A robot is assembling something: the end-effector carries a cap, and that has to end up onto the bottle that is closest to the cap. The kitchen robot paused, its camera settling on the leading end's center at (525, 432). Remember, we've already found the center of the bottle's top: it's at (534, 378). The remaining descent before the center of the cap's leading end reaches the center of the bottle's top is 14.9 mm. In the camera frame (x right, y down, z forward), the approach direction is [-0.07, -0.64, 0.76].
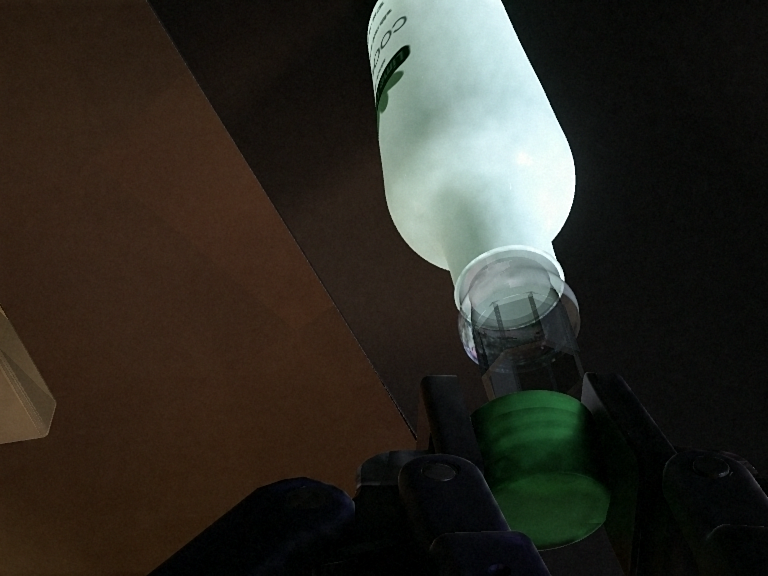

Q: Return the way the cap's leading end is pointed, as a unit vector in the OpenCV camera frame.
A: [-0.04, -0.69, 0.72]
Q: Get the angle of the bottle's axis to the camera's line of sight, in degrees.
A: 47.5 degrees
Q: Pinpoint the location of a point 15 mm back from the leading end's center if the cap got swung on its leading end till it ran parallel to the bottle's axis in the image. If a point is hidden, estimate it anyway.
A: (542, 499)
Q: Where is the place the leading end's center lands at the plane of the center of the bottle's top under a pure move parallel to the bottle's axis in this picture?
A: (511, 374)
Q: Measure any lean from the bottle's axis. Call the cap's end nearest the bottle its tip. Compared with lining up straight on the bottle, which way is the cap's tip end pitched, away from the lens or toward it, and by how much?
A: Toward the lens, 3.3°
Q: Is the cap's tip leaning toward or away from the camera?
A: It's leaning toward the camera.
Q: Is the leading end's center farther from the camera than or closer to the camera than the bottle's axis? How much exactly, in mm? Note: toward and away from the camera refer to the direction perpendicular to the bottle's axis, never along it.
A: closer, 2.7 mm
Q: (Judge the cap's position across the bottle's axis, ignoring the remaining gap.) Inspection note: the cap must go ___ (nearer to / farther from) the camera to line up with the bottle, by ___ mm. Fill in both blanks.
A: Farther from, 2.7 mm
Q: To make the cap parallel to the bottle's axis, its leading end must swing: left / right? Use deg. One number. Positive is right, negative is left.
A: -2.6
